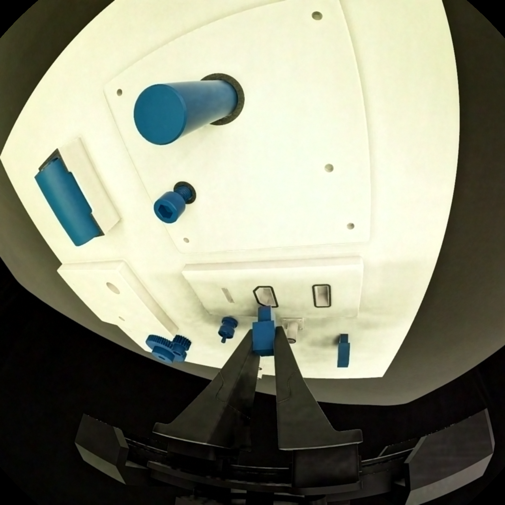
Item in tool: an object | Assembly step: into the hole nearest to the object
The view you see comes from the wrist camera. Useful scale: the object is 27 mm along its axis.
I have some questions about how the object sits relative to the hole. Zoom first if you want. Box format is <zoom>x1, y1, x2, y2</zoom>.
<zoom>220, 280, 330, 390</zoom>
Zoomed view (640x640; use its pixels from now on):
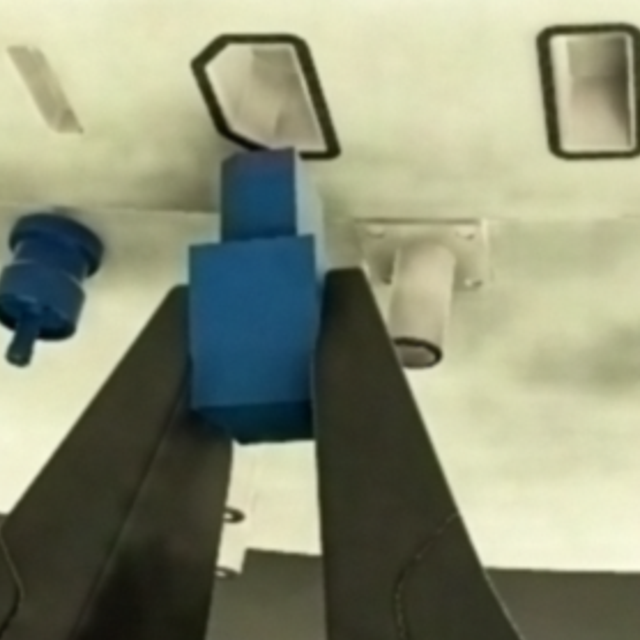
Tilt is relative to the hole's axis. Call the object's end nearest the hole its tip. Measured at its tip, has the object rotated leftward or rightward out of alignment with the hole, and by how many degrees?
Leftward, 14°
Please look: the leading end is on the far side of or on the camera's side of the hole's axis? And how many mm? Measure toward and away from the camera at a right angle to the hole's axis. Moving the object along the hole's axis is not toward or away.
camera's side, 3 mm
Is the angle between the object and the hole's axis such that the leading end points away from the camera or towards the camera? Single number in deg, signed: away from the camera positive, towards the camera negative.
-11
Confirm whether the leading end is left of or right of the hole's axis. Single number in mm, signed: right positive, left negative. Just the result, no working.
3
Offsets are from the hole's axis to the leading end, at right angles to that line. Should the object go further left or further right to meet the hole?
left
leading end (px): [271, 179]
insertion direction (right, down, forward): [0.23, -0.65, 0.73]
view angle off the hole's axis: 53°
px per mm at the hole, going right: 8.8
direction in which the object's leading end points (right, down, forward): [0.00, -0.80, 0.60]
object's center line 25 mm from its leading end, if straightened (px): [221, 388]
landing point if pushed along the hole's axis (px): [292, 90]
